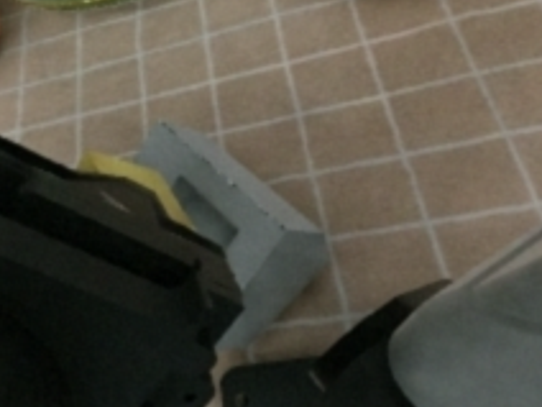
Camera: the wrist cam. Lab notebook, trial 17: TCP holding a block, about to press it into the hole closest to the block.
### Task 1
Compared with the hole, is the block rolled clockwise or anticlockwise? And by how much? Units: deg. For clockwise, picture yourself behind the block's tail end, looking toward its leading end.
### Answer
clockwise, 3°

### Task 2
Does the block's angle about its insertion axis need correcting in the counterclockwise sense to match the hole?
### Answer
Yes.

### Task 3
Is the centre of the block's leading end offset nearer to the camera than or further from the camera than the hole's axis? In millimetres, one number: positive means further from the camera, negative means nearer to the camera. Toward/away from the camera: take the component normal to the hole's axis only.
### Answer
-6

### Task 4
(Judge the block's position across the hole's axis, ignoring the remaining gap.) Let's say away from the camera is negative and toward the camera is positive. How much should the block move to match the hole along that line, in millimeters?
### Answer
-6 mm

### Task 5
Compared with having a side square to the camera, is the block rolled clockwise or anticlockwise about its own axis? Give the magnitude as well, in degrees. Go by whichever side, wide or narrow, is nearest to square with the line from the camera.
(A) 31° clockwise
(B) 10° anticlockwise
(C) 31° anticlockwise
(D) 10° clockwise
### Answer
A

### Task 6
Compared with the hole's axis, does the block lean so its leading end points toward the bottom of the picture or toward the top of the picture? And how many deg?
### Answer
down, 10°

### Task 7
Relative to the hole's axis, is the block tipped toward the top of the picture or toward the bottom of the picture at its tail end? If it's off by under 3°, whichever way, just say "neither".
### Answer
up

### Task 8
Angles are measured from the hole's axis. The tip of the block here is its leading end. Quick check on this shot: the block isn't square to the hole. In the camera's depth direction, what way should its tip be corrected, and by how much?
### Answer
Away from the camera, 11°

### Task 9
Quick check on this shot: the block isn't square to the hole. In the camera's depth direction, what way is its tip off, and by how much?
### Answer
Toward the camera, 11°

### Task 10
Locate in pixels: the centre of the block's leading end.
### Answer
[151, 233]

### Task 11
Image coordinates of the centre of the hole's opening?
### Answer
[184, 237]

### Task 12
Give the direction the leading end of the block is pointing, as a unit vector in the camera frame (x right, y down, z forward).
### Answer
[0.74, 0.29, 0.61]

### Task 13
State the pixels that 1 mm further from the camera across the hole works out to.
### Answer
1.9

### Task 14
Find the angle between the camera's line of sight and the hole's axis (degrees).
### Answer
36°

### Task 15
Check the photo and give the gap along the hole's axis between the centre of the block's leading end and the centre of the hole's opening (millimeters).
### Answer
30 mm

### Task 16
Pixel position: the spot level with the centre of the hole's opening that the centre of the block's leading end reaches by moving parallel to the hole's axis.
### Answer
[196, 236]
